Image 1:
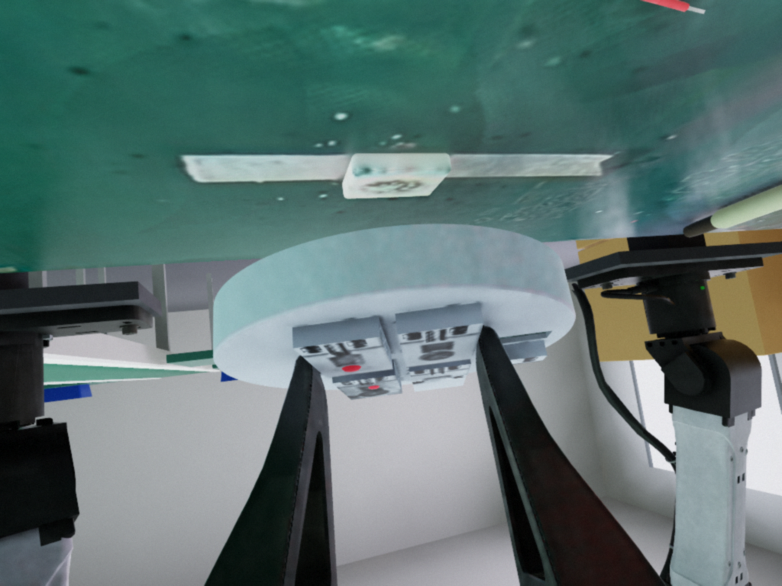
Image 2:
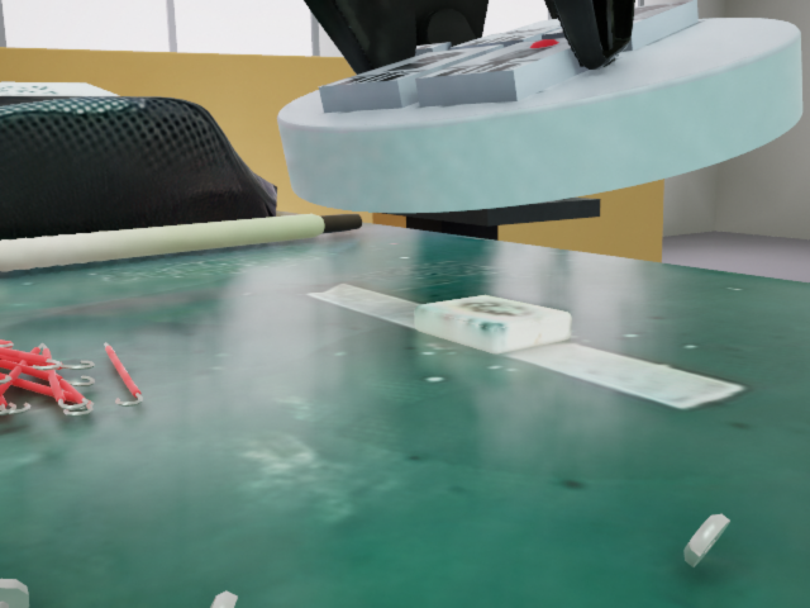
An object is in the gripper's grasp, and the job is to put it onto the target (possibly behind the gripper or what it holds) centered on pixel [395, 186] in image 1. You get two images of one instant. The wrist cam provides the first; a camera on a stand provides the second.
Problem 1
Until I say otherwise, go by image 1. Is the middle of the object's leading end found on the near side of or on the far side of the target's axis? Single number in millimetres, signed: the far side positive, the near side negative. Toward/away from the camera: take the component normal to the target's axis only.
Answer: 7.6
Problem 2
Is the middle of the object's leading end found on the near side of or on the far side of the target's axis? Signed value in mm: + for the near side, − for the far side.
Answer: -7.6
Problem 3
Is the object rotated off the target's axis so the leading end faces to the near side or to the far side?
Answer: far side
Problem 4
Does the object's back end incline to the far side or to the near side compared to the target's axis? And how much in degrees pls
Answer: 14° to the near side
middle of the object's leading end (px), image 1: (394, 308)
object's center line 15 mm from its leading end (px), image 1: (400, 354)
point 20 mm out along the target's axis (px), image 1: (403, 248)
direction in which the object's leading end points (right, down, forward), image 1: [-0.11, -0.93, 0.36]
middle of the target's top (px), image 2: (490, 308)
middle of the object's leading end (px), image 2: (529, 135)
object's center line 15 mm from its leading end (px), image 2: (520, 64)
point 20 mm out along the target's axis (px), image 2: (490, 217)
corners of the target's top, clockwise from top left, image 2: (410, 304), (487, 293), (576, 312), (494, 326)
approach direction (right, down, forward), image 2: [0.02, 0.98, 0.19]
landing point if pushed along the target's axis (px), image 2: (529, 305)
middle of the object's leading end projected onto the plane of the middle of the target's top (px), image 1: (380, 196)
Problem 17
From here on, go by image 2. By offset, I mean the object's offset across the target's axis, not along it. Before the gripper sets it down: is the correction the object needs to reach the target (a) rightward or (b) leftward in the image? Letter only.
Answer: b
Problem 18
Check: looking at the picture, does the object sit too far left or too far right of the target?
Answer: Too far right
